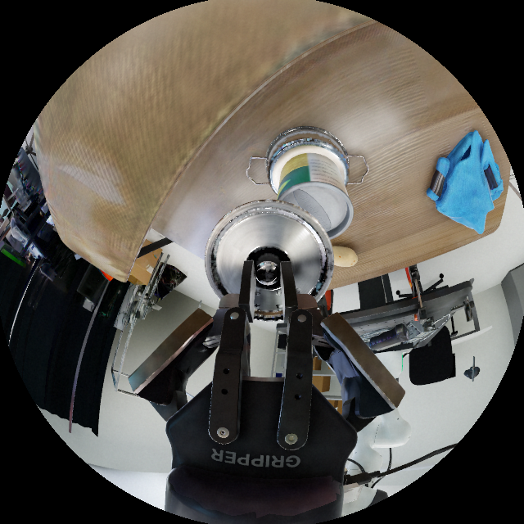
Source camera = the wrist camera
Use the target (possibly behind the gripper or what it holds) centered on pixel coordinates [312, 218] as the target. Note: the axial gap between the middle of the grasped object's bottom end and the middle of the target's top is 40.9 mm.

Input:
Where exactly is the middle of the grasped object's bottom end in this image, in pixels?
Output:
[268, 266]

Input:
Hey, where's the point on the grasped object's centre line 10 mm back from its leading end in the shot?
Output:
[268, 272]

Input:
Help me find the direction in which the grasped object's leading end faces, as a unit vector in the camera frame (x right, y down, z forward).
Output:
[0.08, -0.35, 0.93]

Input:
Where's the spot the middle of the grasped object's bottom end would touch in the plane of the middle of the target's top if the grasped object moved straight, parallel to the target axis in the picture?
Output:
[274, 227]

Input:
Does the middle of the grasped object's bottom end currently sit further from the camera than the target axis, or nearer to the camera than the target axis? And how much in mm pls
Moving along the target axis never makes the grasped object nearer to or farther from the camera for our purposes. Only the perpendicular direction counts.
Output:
13.3 mm further

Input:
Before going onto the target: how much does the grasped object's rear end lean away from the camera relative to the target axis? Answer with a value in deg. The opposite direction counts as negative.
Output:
-36

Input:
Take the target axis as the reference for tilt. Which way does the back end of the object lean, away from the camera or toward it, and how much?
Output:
Toward the camera, 36 degrees.

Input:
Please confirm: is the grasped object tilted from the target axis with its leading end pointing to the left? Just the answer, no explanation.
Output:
yes

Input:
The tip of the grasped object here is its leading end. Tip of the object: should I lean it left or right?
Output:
Right.
